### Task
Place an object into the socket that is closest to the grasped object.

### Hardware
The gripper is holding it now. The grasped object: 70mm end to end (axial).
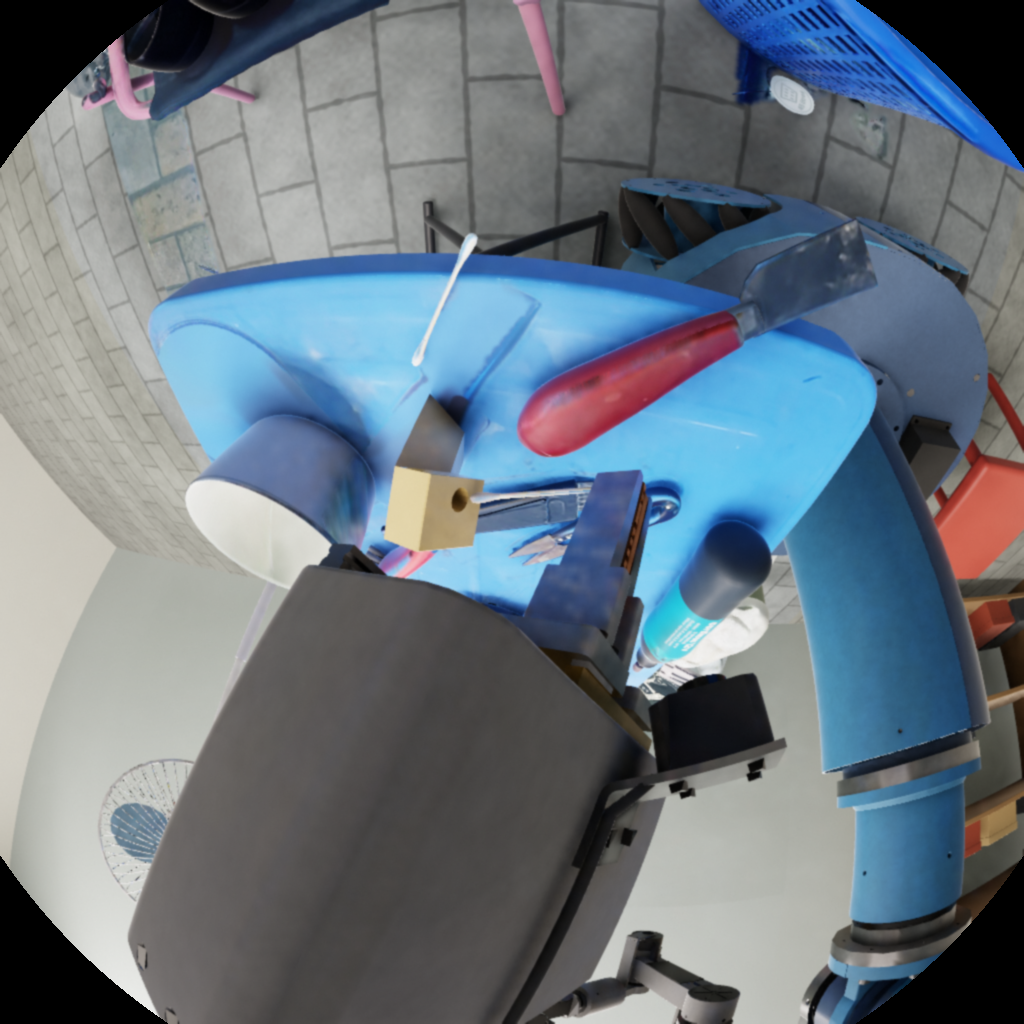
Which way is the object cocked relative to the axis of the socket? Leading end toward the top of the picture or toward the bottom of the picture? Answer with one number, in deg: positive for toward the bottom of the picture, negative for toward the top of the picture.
15
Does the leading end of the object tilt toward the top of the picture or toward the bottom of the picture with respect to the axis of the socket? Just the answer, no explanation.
down
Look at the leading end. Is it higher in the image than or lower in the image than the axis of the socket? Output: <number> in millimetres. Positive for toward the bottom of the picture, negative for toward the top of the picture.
-1.8
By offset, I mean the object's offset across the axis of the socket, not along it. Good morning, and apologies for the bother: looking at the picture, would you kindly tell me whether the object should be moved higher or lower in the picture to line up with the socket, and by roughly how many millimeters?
Lower, by 1.8 mm
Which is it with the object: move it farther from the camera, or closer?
Move it closer to the camera, 6.9 mm.
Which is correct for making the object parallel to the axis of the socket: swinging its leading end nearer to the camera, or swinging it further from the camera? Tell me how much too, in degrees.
nearer, 4°
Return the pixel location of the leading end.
(471, 498)
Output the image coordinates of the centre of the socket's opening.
(460, 499)
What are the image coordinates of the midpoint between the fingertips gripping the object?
(625, 489)
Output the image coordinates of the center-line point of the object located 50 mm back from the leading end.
(581, 489)
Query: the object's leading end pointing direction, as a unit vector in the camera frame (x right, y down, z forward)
[-0.84, 0.04, 0.55]
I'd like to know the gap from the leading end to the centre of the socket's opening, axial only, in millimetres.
0.3 mm
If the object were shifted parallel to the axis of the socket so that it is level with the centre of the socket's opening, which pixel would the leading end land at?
(470, 498)
